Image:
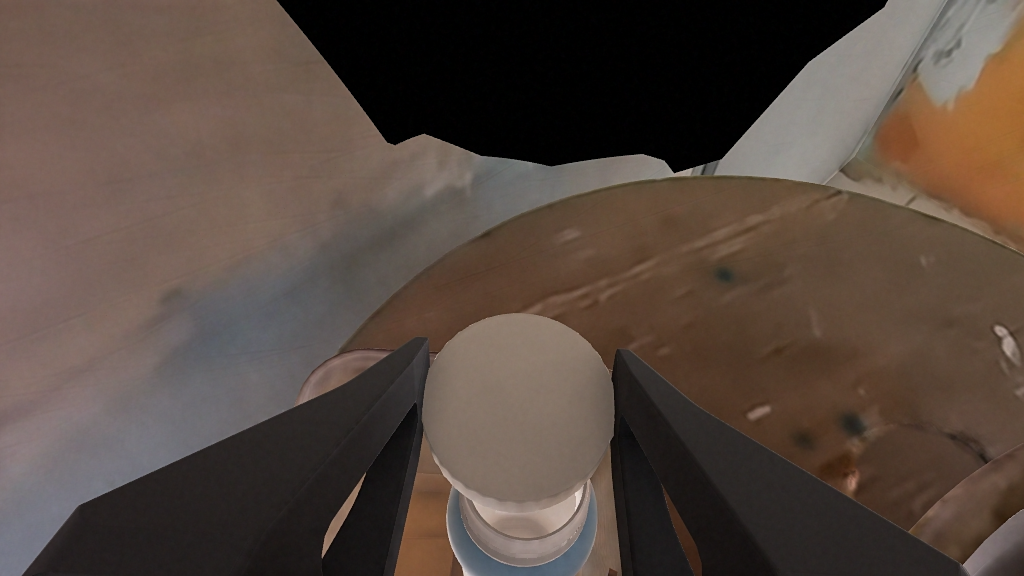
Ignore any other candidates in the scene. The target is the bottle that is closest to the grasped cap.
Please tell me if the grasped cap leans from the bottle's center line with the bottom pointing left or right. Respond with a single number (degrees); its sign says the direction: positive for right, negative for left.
-0.5
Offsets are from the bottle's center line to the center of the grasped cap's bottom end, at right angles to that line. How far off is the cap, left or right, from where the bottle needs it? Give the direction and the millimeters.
3.4 mm left
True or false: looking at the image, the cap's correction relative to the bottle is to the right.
True
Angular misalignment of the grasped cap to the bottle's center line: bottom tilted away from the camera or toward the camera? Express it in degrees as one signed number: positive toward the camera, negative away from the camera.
-5.7
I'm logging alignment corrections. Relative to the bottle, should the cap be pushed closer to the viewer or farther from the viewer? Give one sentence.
It should be pushed closer to the viewer.
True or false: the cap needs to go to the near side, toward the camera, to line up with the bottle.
True
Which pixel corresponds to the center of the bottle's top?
(526, 476)
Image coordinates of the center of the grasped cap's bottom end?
(517, 418)
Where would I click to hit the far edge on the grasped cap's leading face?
(525, 336)
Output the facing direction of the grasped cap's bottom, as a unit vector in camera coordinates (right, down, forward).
[-0.01, 0.48, 0.88]
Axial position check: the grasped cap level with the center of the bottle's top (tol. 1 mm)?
No
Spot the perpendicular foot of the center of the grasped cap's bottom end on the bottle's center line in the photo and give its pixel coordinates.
(531, 428)
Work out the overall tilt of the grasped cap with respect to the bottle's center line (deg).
5.7°
